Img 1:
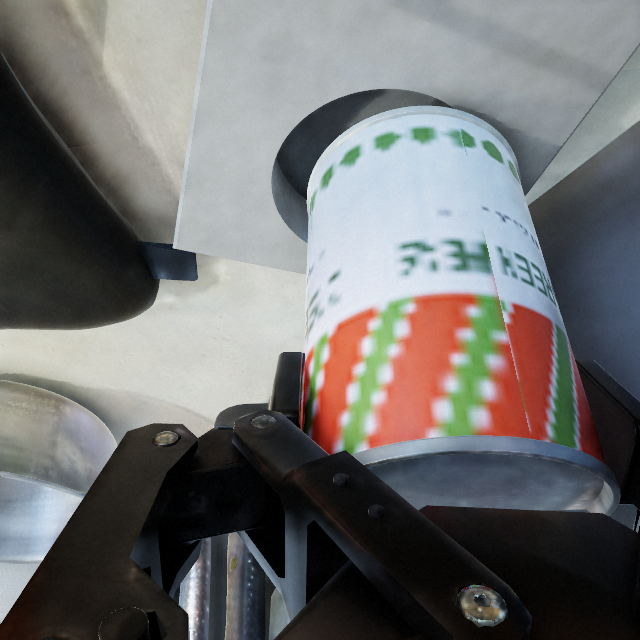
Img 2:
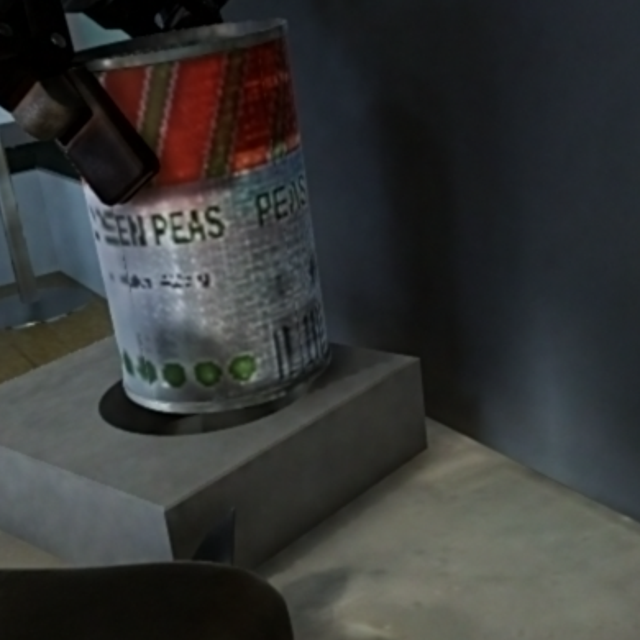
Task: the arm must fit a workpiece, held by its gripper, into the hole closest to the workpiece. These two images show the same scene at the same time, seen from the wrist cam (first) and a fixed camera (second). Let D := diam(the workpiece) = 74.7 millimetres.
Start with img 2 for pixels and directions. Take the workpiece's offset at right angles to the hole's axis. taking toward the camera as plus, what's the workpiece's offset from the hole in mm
-8.7 mm
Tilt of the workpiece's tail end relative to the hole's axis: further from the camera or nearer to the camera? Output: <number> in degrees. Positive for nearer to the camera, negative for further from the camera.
1
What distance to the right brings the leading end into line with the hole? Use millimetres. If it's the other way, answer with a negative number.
-8.9
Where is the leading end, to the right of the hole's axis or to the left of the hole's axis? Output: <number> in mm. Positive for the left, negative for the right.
-8.9
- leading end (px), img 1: (410, 199)
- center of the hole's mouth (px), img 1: (377, 187)
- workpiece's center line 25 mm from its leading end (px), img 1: (417, 249)
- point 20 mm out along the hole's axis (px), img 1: (381, 226)
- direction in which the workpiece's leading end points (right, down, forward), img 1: [0.01, -0.80, 0.60]
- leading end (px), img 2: (227, 367)
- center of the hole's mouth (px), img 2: (205, 388)
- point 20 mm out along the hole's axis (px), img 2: (196, 334)
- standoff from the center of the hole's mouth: 3.1 mm
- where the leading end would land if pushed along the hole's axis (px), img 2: (228, 375)
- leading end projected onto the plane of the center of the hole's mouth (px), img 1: (409, 193)
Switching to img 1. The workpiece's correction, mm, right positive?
-11.2 mm
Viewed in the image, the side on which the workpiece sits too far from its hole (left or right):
Right
